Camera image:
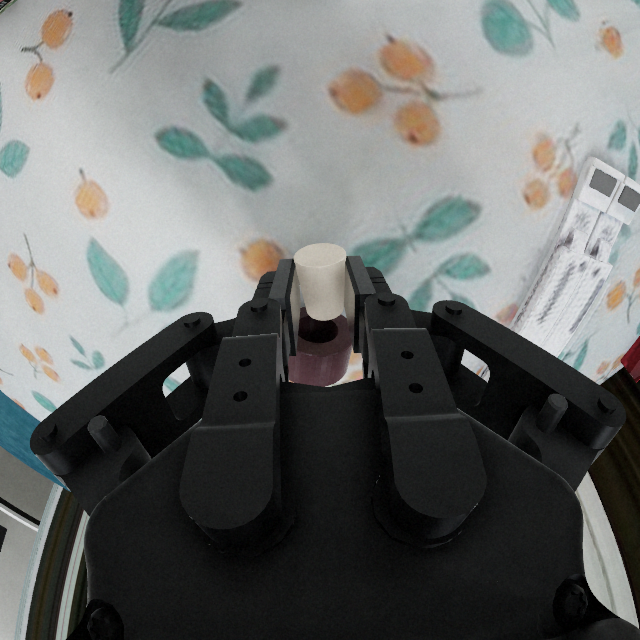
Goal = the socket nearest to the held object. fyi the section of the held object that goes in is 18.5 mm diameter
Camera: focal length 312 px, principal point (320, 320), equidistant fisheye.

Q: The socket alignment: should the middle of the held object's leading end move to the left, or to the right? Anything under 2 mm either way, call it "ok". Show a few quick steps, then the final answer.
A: Leading end at (325, 309), socket at (316, 328)
Gap along the axis ≈ 10.0 mm
Pushed straight in, it lands at (322, 327)
Its miss has a component of 5.7 px to the right
Scale that way ≈ 2.24 px/mm
Offset = 5.7 / 2.24 = 2.5 mm
So: left
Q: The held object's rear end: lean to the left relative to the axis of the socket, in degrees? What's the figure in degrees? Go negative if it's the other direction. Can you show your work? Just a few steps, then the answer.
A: Leading end at (325, 309)
20 mm back along its center line: (321, 269)
If it were straight, that would be at (330, 268)
The difference has a component of 9.5 px to the left
At about 2.54 px/mm, that's 9.5 / 2.54 = 3.7 mm
Its rear end leans asin(3.7 / 20) = 11° that way, so its leading end points to the right
So: 11
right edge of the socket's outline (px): (338, 331)
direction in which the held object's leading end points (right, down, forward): [0.09, 0.77, 0.64]
